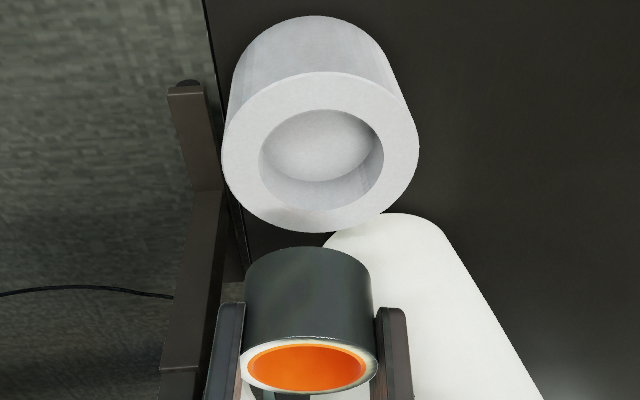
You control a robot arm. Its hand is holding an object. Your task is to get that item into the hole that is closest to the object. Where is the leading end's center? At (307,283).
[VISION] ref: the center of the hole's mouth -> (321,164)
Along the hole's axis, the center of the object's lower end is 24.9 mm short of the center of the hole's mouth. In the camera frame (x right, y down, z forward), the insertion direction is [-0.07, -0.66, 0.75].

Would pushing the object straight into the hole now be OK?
No. Tilt the object's back end 4° to the right and 6° toward the viewer, pivoting on its leading end. Move the object 7.0 mm to the right and 23.0 mm toward the viewer. Then guide it straight in.
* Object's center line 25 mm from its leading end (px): (306,369)
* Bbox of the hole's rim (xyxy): [257, 109, 383, 210]
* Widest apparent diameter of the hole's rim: 126 px
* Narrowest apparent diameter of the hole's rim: 101 px
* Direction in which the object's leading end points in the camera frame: [-0.01, -0.74, 0.67]
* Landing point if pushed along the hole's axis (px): (304,222)
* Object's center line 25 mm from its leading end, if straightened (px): (313,364)
